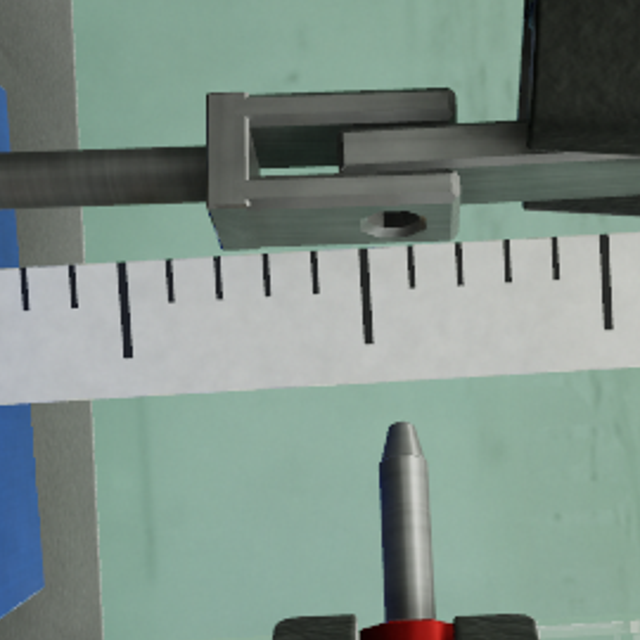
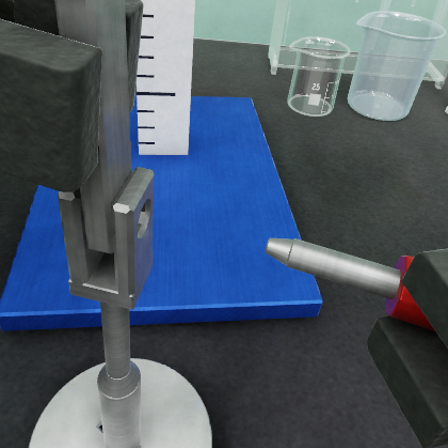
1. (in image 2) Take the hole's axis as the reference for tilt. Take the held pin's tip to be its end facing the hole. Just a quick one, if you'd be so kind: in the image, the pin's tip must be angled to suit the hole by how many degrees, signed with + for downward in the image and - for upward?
+4°

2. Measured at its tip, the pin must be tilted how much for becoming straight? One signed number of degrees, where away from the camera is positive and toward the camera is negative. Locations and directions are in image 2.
-5°

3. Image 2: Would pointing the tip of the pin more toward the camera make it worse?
No
